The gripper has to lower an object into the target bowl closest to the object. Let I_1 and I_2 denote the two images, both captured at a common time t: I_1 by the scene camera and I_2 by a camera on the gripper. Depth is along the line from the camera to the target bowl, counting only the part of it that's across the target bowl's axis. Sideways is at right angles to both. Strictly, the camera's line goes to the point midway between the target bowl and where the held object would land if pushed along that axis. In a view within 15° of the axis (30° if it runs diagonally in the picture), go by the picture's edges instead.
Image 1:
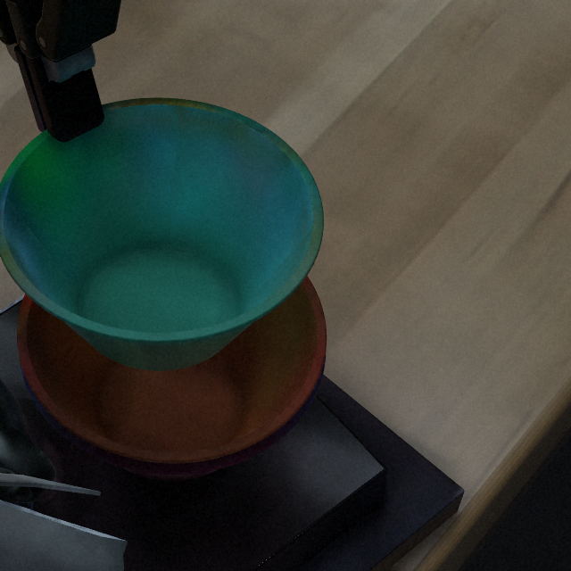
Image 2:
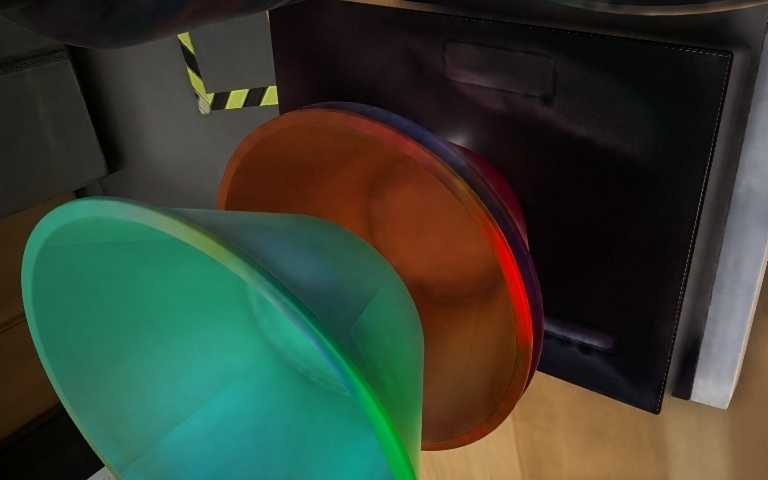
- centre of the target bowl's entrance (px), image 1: [172, 330]
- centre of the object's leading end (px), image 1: [159, 309]
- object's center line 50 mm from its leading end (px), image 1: [159, 221]
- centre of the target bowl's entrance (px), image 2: [352, 294]
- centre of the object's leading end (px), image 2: [331, 308]
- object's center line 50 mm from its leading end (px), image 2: [216, 418]
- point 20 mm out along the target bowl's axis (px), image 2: [312, 326]
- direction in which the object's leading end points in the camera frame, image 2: [0.50, -0.46, 0.73]
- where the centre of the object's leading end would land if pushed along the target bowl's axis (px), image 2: [359, 285]
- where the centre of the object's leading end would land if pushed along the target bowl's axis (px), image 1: [158, 331]

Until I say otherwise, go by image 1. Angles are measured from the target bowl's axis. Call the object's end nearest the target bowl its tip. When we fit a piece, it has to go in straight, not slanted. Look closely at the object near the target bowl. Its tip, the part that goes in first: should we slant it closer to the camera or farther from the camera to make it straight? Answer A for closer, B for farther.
B

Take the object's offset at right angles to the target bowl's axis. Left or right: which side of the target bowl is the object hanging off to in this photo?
left

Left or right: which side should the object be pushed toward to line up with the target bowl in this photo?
right

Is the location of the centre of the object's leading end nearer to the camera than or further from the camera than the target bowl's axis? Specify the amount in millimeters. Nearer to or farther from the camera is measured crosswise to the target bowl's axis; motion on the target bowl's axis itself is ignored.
0 mm

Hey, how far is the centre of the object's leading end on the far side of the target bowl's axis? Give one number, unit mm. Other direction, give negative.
0

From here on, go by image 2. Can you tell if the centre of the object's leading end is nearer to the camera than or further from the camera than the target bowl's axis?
nearer
